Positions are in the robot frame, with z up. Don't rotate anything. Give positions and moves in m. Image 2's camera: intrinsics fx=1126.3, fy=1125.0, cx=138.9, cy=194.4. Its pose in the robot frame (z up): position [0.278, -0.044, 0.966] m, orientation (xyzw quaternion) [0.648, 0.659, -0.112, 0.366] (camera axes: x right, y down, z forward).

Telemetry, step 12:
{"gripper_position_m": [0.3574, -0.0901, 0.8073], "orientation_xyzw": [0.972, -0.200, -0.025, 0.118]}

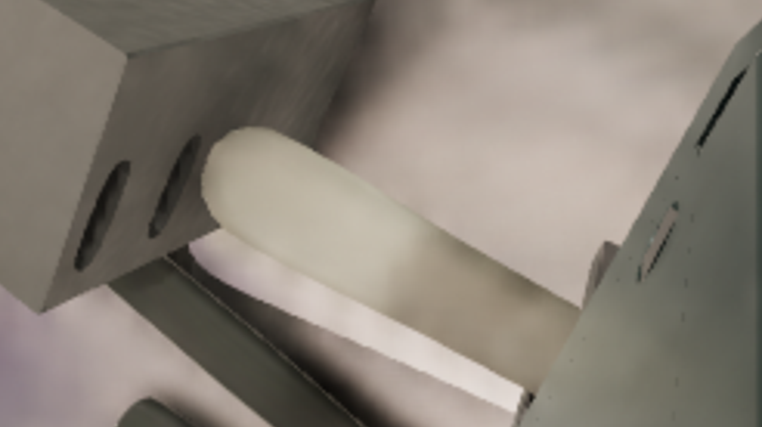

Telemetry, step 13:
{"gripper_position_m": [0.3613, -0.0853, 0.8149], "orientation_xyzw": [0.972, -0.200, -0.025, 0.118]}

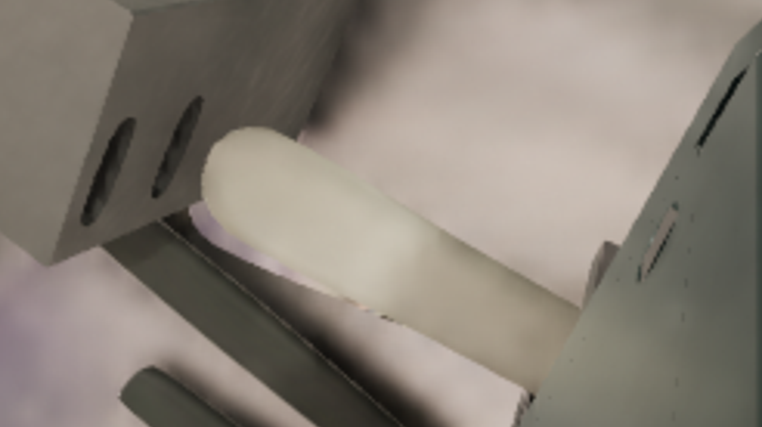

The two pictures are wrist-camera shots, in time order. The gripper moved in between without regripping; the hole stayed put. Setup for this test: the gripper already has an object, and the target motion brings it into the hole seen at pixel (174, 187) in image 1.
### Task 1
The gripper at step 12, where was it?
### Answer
[0.3574, -0.0901, 0.8073]
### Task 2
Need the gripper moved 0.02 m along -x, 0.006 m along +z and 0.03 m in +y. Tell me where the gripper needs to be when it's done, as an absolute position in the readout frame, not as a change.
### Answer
[0.3413, -0.0553, 0.8209]
